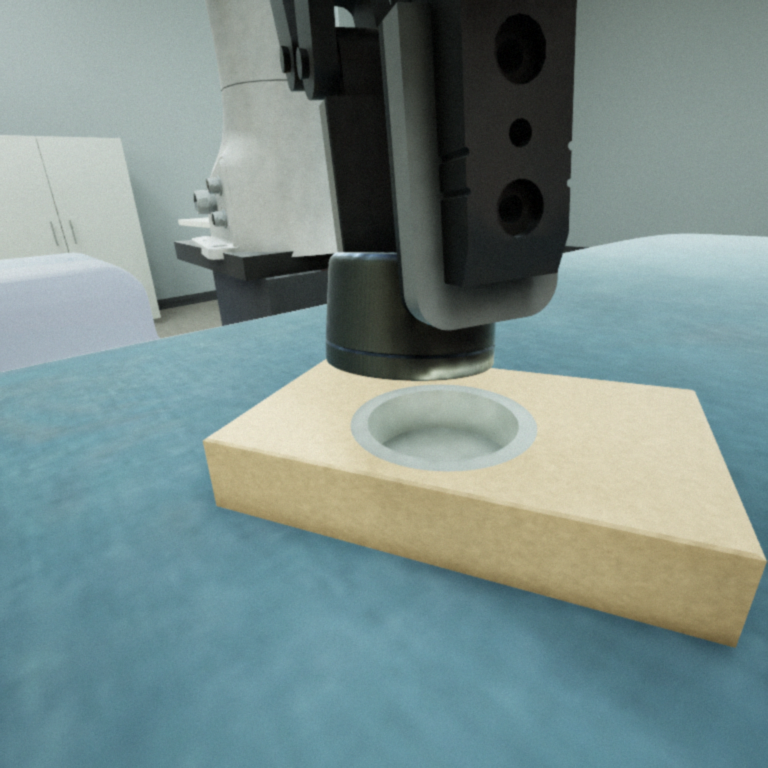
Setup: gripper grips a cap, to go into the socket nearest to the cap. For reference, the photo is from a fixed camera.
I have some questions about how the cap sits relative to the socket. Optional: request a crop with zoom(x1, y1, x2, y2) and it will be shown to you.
zoom(170, 220, 570, 620)
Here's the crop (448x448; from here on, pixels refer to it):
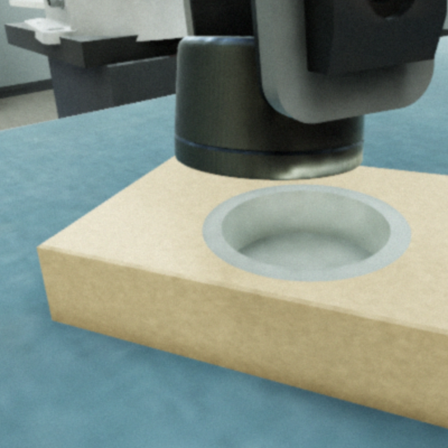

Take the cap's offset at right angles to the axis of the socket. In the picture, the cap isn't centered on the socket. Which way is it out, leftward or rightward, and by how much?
Leftward, 6.8 mm

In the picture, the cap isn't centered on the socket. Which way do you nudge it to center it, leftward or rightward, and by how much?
Rightward, 6.8 mm

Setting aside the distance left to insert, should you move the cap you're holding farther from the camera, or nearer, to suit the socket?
Farther

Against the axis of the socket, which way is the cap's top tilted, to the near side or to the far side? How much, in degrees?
Far side, 8°

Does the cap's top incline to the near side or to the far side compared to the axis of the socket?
Far side

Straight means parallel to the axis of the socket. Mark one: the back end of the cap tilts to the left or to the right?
right
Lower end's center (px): x=267, y=156
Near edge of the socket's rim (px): x=307, y=269
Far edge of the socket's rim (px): x=302, y=190
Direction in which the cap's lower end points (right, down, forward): [-0.02, 0.96, 0.27]
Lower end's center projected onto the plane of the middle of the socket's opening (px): x=269, y=269
